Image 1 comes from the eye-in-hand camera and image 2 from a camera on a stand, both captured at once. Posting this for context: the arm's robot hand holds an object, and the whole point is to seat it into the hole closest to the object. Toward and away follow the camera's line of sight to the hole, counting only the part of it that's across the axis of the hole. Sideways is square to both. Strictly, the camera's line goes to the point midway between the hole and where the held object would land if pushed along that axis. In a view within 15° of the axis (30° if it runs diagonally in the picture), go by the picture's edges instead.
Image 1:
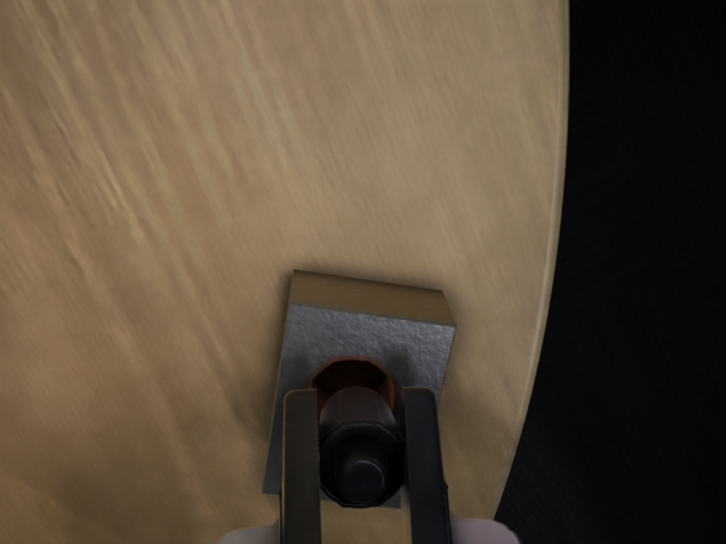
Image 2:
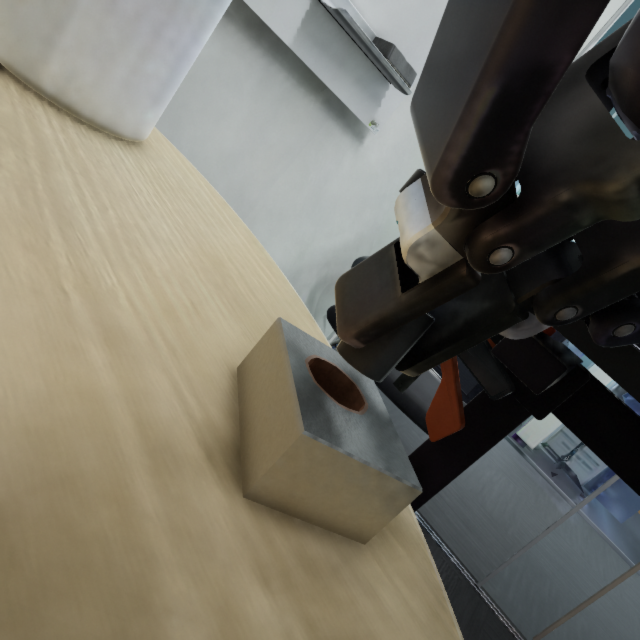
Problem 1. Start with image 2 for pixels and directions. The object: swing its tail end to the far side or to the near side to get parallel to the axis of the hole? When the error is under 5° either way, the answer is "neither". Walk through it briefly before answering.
If it were straight, the object would be seen about 72° from end-on
It's seen about 79° from end-on
Its tail end leans 79 - 72 = 7° to the far side, so its leading end points to the near side
=> Near side

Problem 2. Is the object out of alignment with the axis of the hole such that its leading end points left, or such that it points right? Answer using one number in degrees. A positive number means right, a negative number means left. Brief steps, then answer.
Leading end at x=358, y=364
10 mm back along its center line: x=380, y=336
If it were straight, that would be at x=382, y=338
The difference has a component of 3.4 px left
At about 3.69 px/mm, that's 3.4 / 3.69 = 0.9 mm
Its tail end leans asin(0.9 / 10) = 5° that way, so its leading end points right
=> 5

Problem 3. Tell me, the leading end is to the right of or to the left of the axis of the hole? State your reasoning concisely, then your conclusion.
Leading end at x=358, y=364, hole at x=337, y=383
Gap along the axis ≈ 8.4 mm
Pushed straight in, it lands at x=339, y=385
Its miss has a component of 3.1 px right
Scale that way ≈ 3.57 px/mm
Offset = 3.1 / 3.57 = 0.9 mm
=> Right
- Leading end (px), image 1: x=355, y=419
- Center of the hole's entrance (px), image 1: x=351, y=398
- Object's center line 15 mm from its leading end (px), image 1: x=359, y=448
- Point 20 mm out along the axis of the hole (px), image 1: x=354, y=447
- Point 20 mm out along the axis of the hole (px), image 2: x=383, y=332
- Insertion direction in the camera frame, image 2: [-0.62, 0.73, 0.29]
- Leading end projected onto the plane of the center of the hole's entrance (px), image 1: x=354, y=400
